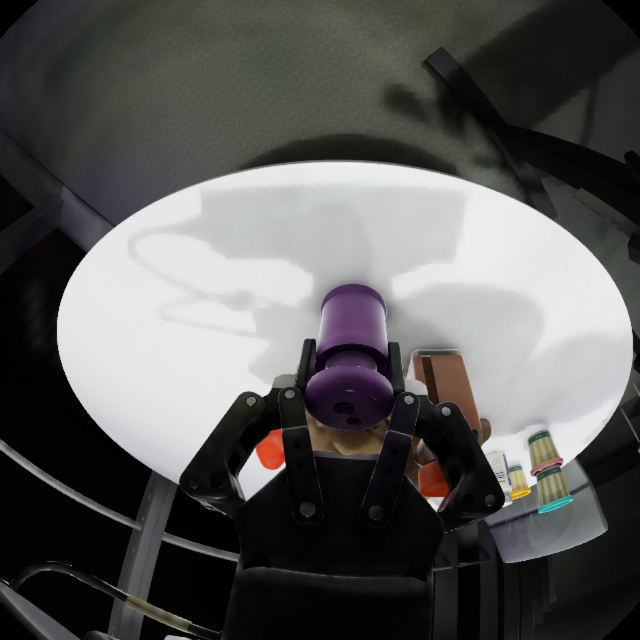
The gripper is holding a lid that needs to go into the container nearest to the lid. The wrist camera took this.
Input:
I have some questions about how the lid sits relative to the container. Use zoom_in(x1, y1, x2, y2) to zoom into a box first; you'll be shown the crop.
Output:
zoom_in(300, 330, 420, 450)
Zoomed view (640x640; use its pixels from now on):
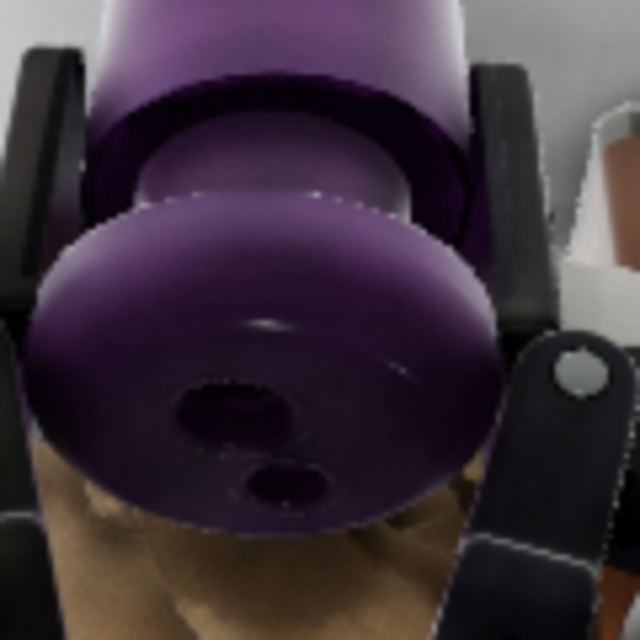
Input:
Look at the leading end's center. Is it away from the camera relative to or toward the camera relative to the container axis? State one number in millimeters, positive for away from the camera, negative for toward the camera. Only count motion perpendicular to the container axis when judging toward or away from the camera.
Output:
-1.9
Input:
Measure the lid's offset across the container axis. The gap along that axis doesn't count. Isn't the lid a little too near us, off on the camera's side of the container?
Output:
Yes
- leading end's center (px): (272, 207)
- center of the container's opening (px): (277, 210)
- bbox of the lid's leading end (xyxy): [136, 111, 410, 291]
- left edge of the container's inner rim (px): (93, 204)
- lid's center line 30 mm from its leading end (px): (257, 446)
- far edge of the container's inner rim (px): (273, 317)
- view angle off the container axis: 51°
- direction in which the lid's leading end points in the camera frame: [0.12, -0.63, 0.77]
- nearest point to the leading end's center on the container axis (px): (277, 218)
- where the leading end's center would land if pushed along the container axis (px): (273, 199)
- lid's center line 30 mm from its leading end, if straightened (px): (263, 452)
